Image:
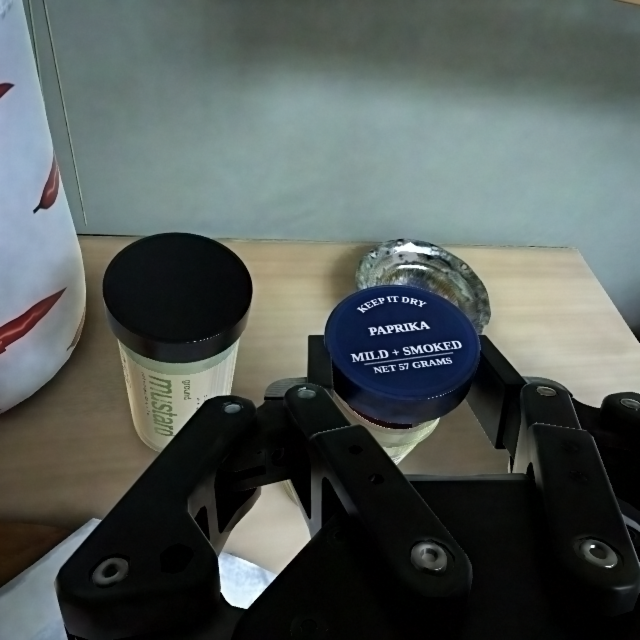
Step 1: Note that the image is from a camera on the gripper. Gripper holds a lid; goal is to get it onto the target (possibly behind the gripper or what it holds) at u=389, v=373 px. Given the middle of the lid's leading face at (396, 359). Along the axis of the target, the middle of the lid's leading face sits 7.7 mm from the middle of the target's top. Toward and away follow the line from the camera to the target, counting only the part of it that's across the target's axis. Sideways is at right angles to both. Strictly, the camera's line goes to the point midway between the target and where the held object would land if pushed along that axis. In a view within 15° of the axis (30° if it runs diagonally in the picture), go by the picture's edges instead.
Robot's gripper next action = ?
Tilt the lid's top 14° to the right, pivoting on its bottom. Move the lid 1 mm nearer to the camera. Then guide it straight on.

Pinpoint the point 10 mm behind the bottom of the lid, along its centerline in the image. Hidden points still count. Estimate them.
(400, 340)

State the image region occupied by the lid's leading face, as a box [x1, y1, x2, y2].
[323, 308, 472, 424]

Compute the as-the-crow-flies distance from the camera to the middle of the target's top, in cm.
17.3 cm

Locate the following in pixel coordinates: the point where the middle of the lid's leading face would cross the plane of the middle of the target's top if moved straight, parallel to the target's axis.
(389, 371)

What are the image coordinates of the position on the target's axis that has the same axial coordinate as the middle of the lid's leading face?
(396, 362)
